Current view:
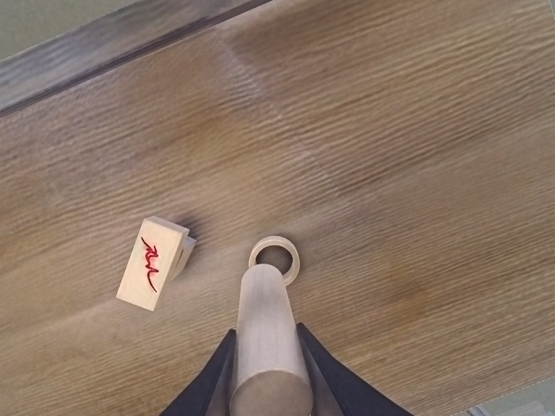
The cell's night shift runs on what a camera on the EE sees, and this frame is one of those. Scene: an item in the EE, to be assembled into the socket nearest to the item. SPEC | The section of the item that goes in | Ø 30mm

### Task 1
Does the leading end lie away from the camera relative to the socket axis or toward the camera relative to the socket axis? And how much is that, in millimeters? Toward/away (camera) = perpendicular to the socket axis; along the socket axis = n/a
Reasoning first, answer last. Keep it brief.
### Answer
Leading end at (262, 283), socket at (274, 264)
Gap along the axis ≈ 30.2 mm
Pushed straight in, it lands at (264, 269)
Its miss has a component of 4.8 px away from the camera
Scale that way ≈ 1.18 px/mm
Offset = 4.8 / 1.18 = 4.1 mm
Final answer: away, 4.1 mm
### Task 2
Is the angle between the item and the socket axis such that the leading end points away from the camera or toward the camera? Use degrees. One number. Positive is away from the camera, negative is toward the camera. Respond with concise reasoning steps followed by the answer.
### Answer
Leading end at (262, 283)
50 mm back along its center line: (266, 330)
If it were straight, that would be at (258, 323)
The difference has a component of 6.7 px away from the camera
At about 1.85 px/mm, that's 6.7 / 1.85 = 3.6 mm
Its tail end leans asin(3.6 / 50) = 4° that way, so its leading end points toward the camera
Final answer: -4
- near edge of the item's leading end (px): (263, 263)
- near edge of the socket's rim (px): (275, 244)
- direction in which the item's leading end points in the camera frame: [-0.09, -0.18, 0.98]
